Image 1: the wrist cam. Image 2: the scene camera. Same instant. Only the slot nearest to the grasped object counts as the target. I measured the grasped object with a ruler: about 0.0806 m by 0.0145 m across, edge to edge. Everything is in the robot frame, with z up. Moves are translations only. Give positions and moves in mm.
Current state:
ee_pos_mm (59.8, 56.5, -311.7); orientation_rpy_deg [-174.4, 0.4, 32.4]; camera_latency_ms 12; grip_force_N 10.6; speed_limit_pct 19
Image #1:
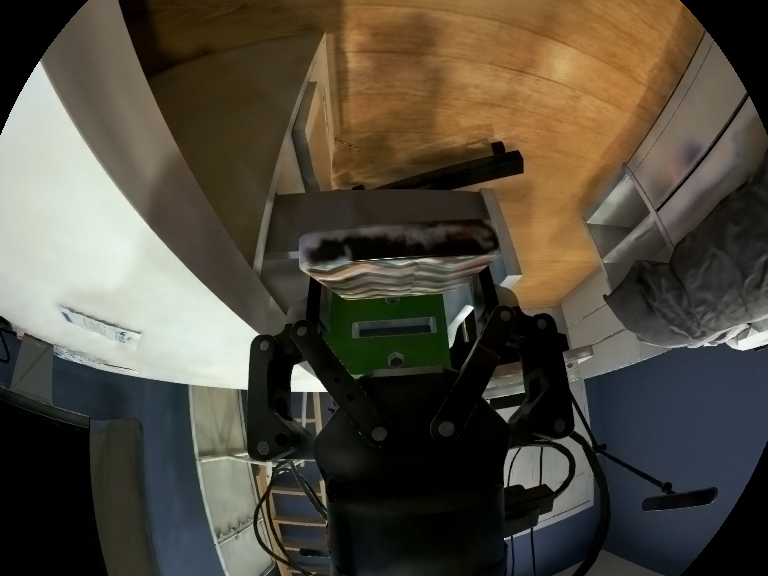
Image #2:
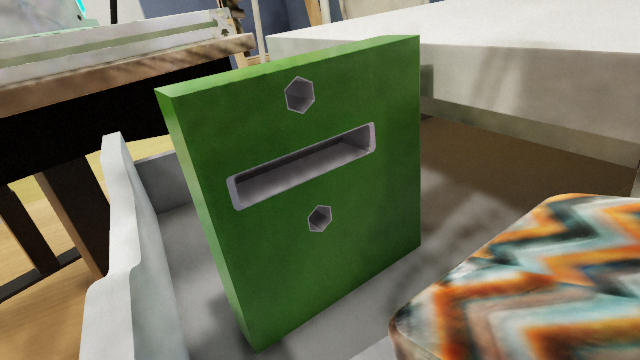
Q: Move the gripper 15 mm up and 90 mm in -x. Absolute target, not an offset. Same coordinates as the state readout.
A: (-30.2, 56.5, -296.7)
